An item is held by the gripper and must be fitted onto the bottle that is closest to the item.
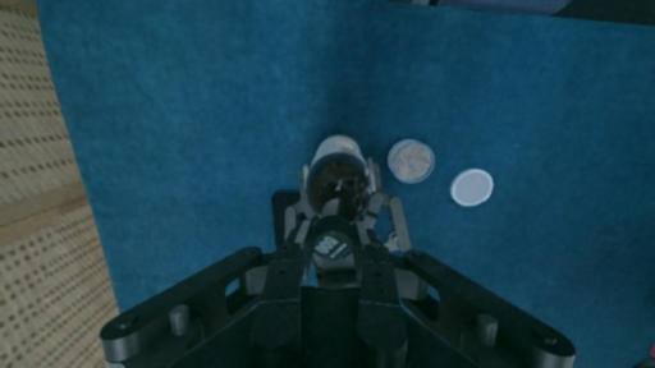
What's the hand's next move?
Tilt the item's back end 13.6° nearer to the camera, pivoting on its leading end. Move the item 3 mm to the right and 8 mm nearer to the camera. Then guide it straight on.
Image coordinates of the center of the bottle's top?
(338, 213)
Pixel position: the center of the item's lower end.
(333, 229)
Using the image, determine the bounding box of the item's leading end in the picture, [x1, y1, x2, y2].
[313, 214, 353, 243]
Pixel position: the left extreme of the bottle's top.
(321, 213)
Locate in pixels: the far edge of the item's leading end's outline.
(332, 243)
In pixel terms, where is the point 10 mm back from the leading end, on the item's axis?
(332, 240)
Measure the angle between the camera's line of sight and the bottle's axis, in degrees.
27.2
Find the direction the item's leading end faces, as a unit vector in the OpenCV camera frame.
[0.04, -0.55, 0.83]
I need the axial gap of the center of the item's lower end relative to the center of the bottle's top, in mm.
10
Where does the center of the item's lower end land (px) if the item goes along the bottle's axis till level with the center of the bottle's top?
(333, 223)
